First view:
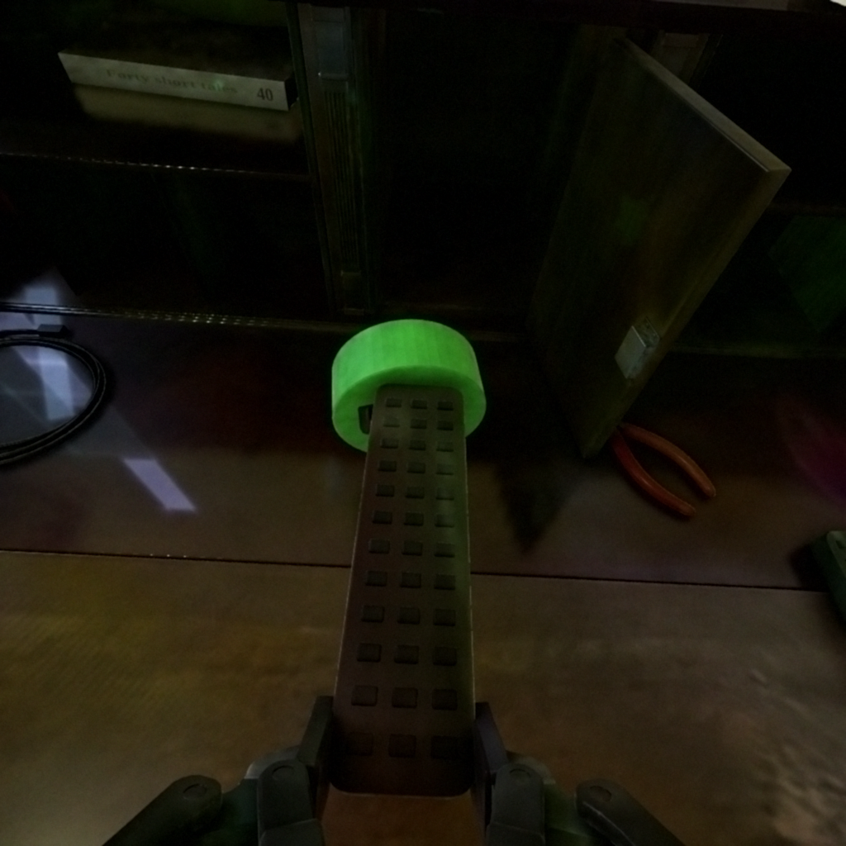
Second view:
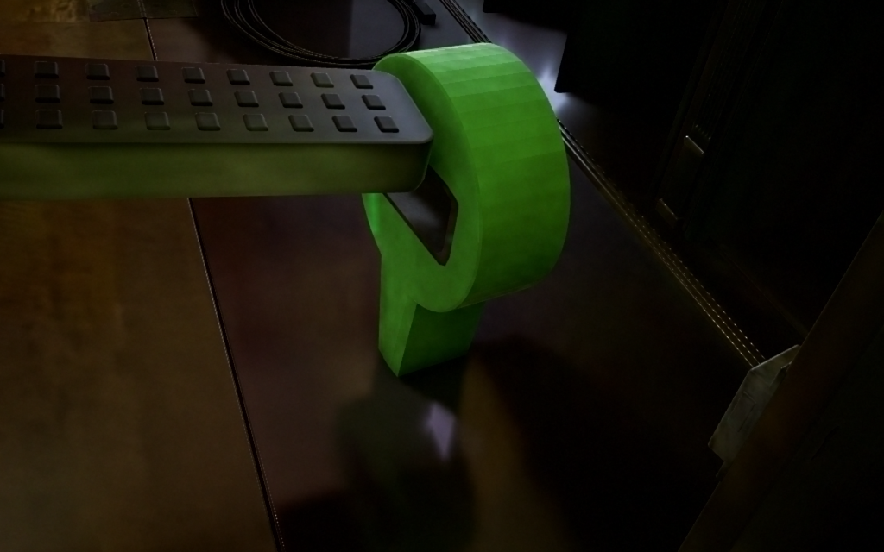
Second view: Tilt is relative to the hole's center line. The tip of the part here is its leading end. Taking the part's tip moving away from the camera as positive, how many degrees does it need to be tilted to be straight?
4°

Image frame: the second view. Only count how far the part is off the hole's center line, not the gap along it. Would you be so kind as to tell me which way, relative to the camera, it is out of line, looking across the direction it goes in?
Toward the camera

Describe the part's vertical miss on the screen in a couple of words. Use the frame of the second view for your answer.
Too far up

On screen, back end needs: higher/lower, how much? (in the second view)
Lower, 10°

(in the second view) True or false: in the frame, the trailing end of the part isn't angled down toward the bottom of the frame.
True
